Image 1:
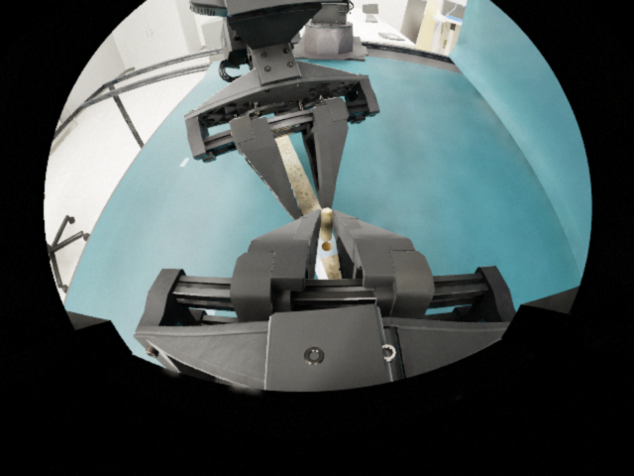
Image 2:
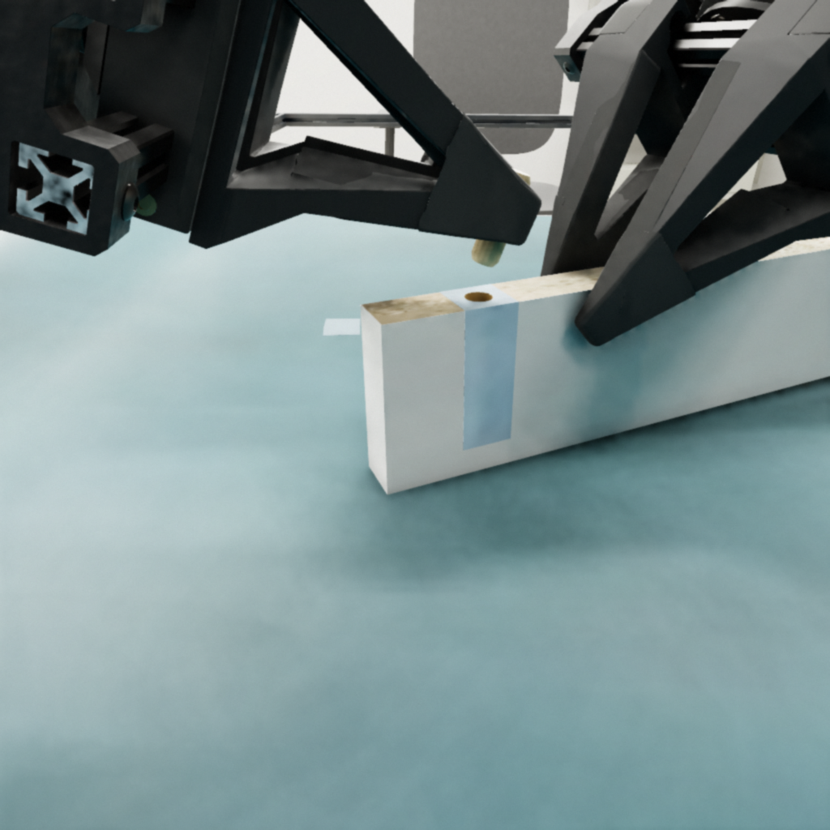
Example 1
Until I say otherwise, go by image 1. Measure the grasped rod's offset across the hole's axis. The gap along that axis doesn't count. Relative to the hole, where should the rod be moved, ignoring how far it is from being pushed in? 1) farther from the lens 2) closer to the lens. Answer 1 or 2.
2
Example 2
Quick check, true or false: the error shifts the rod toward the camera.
False
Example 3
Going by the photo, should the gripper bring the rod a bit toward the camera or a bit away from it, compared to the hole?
A bit toward the camera, 1 mm.
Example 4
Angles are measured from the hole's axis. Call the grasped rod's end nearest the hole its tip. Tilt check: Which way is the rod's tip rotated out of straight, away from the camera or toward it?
The tip is rotated 18° toward the camera.
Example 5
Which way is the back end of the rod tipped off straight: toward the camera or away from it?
The back end is tipped away from the camera.
